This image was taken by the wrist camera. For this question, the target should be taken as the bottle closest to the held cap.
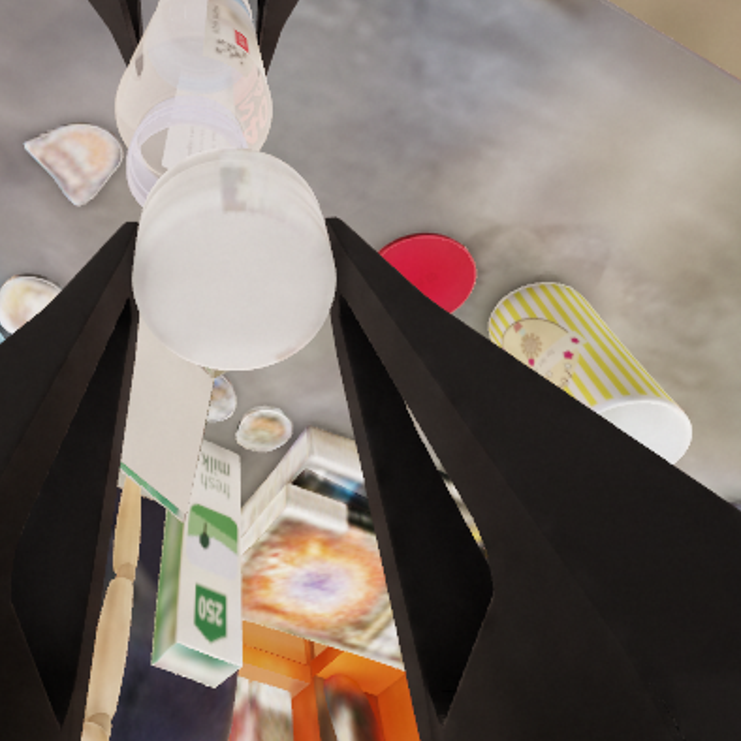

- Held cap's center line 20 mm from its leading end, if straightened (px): [233, 298]
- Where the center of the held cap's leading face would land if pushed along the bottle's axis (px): [228, 165]
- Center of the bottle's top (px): [186, 175]
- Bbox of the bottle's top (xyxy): [126, 121, 247, 226]
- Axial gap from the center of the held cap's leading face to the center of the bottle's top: 26.8 mm
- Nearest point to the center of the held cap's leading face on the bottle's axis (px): [179, 240]
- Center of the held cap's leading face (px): [231, 228]
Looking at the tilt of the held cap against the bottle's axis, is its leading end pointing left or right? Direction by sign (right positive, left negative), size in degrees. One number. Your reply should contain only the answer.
0
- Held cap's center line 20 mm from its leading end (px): [234, 290]
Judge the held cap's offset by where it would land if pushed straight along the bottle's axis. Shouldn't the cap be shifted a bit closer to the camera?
No
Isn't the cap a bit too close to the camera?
Yes
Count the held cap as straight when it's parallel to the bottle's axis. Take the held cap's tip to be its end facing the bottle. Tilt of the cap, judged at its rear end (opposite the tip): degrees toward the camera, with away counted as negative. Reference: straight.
5°
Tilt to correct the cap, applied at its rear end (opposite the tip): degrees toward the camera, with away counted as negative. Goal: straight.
-5°
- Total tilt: 5 degrees
